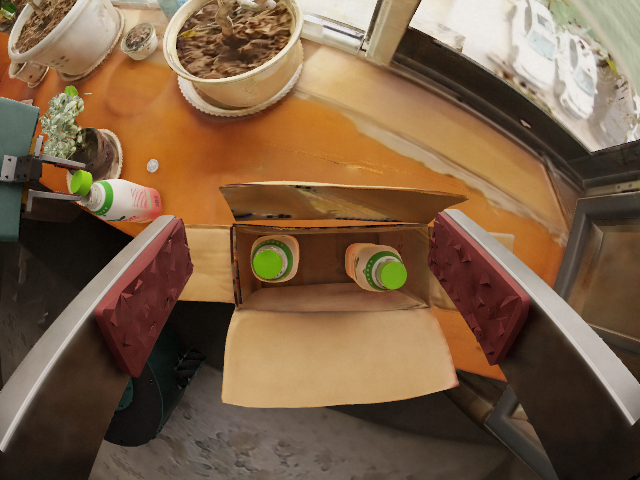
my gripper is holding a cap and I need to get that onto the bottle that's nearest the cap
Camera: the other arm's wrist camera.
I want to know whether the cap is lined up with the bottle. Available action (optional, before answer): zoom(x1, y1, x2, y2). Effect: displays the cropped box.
zoom(40, 130, 140, 230)
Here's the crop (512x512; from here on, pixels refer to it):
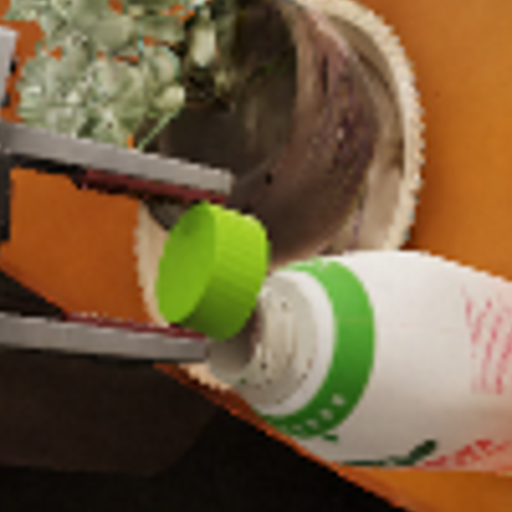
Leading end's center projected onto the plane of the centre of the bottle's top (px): (253, 284)

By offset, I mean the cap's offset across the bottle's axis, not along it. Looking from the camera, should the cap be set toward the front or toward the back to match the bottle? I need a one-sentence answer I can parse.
It should be set toward the back.

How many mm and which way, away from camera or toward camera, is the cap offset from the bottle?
4 mm toward the camera.

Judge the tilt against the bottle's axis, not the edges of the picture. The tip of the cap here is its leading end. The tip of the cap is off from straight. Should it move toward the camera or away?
away

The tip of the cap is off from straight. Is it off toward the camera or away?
toward
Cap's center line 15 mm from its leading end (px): (188, 264)
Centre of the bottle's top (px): (232, 334)

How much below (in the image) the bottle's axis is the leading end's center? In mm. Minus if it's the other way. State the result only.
-14

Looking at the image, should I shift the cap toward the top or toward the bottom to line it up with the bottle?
Shift it toward the bottom of the image.
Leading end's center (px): (233, 279)
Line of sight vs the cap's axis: 59°
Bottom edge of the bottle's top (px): (224, 383)
